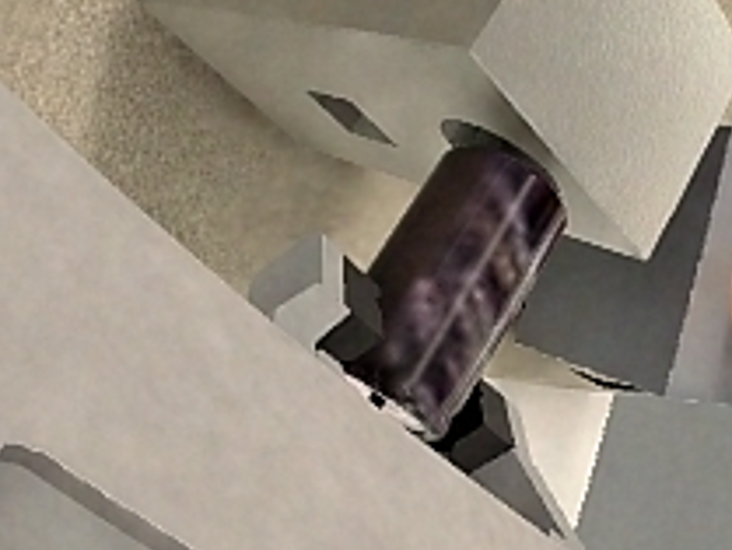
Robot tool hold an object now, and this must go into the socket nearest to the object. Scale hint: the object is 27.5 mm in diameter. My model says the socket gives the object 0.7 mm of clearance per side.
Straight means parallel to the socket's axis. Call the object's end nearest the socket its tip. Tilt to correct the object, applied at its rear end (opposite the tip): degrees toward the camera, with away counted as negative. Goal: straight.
-11°
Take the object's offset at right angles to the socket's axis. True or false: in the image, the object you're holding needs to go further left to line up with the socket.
True
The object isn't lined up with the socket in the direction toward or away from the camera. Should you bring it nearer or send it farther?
Farther
